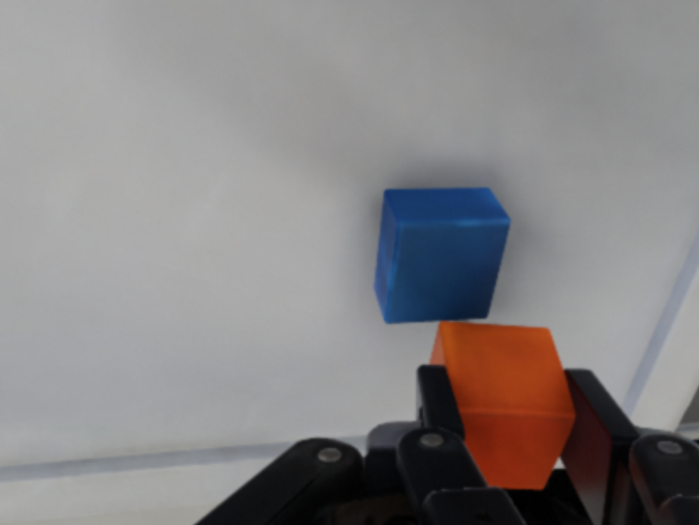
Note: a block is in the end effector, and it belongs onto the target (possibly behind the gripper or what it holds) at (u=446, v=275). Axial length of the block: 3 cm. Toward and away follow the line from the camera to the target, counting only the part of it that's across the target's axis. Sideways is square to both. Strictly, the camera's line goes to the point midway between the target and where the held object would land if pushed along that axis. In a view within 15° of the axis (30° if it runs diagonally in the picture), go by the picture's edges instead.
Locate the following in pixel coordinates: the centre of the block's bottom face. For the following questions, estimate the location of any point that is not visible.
(482, 362)
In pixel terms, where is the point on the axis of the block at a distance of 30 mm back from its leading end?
(501, 453)
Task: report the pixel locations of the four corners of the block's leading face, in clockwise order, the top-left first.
(438, 318), (550, 326), (520, 402), (420, 396)
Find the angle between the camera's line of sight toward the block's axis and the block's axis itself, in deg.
47 degrees
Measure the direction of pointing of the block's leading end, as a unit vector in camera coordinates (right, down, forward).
[0.01, -0.66, 0.76]
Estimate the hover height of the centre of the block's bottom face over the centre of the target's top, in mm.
11.1 mm
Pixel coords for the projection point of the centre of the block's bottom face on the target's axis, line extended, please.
(459, 300)
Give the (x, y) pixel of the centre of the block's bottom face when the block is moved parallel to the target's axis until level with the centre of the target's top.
(469, 336)
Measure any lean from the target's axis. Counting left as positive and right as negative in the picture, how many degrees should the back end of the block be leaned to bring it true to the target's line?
-10°
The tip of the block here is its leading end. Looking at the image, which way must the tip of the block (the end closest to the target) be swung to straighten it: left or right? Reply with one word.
left
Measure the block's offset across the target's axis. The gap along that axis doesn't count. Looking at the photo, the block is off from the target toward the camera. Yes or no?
No
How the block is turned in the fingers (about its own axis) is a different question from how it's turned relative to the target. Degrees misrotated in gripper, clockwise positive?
+5°
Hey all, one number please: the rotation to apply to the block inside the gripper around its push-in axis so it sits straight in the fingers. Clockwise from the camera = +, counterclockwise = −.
-5°
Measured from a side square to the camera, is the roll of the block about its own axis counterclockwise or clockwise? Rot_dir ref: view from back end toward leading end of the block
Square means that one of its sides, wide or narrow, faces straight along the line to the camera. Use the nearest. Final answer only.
clockwise
